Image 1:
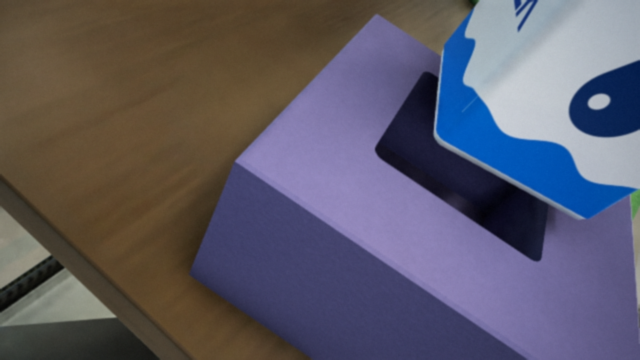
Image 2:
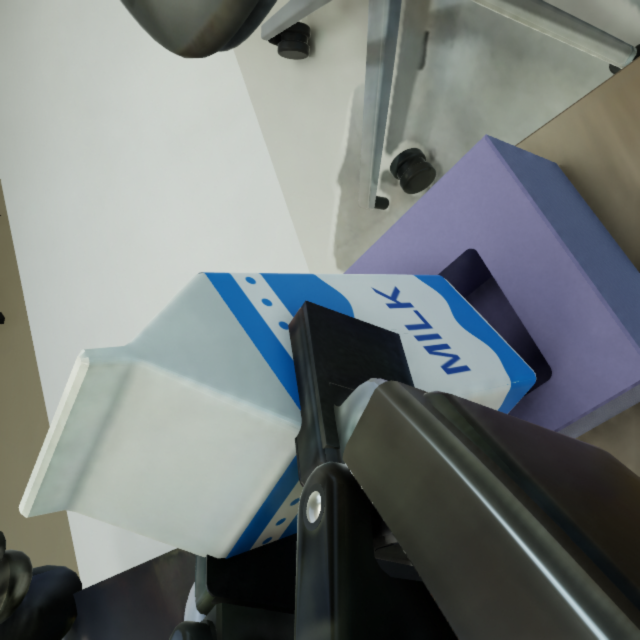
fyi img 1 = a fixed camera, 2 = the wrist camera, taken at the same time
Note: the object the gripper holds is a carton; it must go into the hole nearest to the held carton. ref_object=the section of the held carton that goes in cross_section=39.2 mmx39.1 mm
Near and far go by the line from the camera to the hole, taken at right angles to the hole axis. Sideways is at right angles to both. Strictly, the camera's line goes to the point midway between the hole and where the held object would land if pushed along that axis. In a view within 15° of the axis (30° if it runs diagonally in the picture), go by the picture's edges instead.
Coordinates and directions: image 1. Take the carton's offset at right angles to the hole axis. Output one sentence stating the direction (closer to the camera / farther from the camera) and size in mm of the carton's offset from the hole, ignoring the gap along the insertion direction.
The carton is 6.2 mm farther from the camera.

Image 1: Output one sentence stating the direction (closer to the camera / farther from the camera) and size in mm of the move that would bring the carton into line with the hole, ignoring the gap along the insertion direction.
Move it 6.2 mm closer to the camera.

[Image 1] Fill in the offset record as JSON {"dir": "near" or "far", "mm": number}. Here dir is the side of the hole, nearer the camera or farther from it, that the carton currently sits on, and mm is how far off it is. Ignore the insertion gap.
{"dir": "far", "mm": 6.2}

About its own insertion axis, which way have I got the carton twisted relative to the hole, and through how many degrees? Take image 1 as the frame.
Counterclockwise, through 13 degrees.

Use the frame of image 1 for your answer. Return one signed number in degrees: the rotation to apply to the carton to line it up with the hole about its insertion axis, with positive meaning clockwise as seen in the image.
13

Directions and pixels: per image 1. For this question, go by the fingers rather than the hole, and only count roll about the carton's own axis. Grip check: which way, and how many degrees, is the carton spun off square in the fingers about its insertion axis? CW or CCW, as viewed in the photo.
CCW 4°

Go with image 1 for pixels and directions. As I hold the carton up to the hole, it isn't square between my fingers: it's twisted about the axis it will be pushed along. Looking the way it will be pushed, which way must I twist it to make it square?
Clockwise

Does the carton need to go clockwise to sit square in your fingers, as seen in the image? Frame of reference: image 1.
Yes

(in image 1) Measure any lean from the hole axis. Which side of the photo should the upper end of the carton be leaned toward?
The left.

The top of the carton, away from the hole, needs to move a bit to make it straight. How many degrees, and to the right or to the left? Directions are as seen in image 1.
3° to the left
